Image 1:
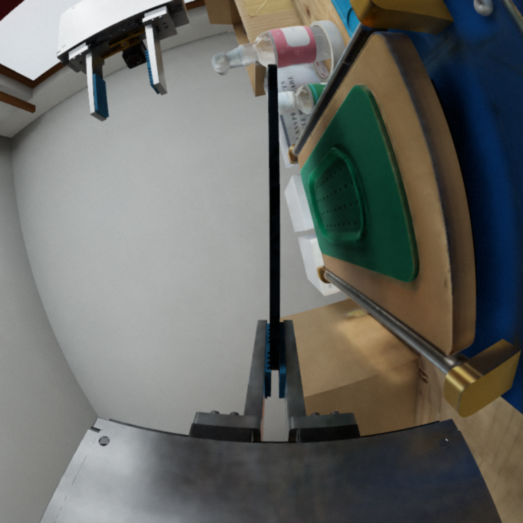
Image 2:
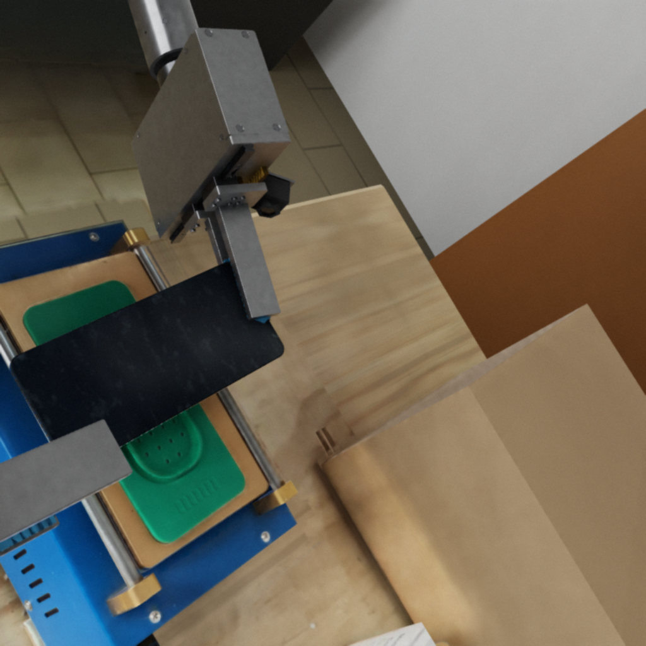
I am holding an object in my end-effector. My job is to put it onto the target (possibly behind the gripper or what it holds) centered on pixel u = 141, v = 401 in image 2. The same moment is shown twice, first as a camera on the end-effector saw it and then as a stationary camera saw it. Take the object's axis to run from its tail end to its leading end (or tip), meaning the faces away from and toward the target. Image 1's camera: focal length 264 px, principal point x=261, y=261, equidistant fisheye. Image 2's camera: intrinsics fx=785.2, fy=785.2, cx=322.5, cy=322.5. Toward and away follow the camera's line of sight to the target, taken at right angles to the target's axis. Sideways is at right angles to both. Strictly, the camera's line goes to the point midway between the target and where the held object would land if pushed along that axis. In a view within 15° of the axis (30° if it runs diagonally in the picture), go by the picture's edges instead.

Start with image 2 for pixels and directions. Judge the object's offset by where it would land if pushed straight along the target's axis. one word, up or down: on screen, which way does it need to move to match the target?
down
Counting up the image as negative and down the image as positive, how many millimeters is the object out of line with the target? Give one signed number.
-14.7 mm
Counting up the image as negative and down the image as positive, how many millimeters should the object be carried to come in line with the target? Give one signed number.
+14.7 mm
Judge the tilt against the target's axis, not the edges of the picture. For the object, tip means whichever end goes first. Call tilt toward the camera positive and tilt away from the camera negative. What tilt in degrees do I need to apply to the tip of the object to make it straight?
+15°
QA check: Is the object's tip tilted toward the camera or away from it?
The tip is tilted 15° away from the camera.
